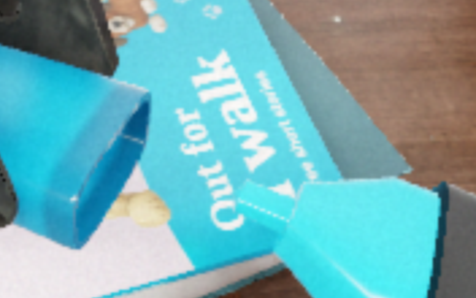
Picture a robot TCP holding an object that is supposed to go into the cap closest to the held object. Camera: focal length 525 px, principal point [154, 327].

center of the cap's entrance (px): [115, 169]
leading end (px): [233, 192]
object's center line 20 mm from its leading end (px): [372, 252]
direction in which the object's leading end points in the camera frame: [-0.91, -0.41, 0.03]
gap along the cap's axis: 17.6 mm
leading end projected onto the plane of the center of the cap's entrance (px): [113, 148]
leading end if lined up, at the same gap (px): [228, 211]

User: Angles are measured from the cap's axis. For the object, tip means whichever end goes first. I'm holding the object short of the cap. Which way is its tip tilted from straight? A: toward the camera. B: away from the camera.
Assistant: A

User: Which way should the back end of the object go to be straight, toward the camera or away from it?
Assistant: Toward the camera, by 5°.

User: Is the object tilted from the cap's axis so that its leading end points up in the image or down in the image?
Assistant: up

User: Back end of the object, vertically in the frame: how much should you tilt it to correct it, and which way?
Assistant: 3°, up

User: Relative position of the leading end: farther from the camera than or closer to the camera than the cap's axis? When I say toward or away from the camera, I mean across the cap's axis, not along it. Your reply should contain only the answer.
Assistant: closer

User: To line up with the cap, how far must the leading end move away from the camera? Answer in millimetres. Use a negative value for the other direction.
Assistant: 3.6
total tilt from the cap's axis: 6 degrees
